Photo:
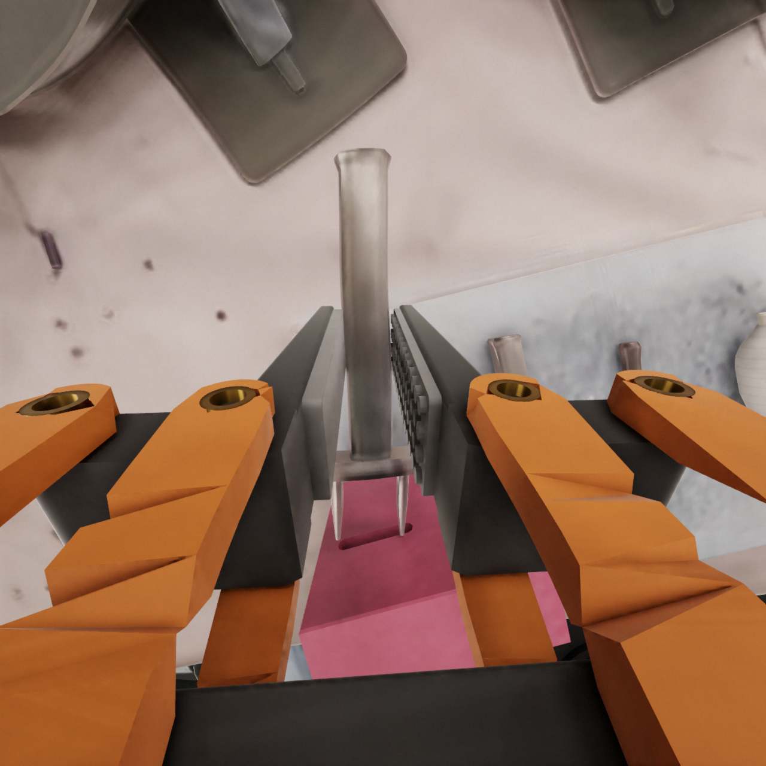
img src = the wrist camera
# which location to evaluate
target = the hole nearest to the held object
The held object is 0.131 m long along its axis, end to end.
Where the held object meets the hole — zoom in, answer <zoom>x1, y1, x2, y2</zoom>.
<zoom>130, 250, 570, 690</zoom>
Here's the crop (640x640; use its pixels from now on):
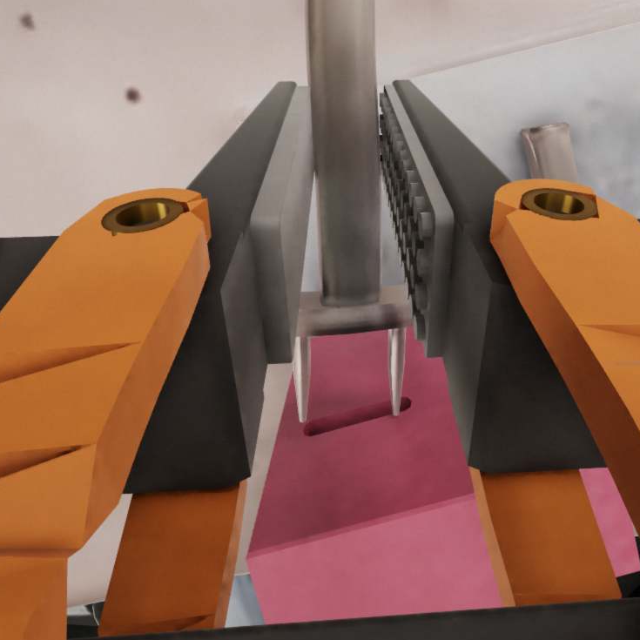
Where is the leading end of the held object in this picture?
[349, 417]
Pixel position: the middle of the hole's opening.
[357, 416]
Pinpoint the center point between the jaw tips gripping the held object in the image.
[345, 131]
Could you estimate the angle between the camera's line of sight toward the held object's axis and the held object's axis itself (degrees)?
54°
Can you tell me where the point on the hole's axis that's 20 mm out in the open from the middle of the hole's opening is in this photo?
[339, 348]
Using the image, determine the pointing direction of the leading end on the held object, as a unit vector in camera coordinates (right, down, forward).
[0.02, 0.98, 0.20]
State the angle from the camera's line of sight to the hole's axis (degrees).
60°
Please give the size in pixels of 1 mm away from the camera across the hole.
2.0
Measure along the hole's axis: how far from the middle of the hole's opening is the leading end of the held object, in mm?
3.0 mm
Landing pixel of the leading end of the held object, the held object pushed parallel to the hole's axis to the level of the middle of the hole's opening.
[352, 428]
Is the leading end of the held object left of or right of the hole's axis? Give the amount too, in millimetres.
left, 2.1 mm
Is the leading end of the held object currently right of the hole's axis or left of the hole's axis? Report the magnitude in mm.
left, 2.1 mm
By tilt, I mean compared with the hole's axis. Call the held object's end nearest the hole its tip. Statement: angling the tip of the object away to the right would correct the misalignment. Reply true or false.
true
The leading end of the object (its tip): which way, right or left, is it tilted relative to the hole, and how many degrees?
Left, 12°
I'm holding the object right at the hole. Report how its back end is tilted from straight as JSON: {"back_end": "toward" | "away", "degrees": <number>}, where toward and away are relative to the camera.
{"back_end": "toward", "degrees": 7}
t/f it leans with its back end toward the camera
true
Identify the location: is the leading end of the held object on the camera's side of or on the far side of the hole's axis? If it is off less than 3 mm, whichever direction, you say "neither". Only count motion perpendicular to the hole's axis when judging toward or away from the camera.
camera's side
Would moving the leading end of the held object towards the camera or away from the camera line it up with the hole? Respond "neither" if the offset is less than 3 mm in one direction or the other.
away
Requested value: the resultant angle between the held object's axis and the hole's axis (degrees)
14°
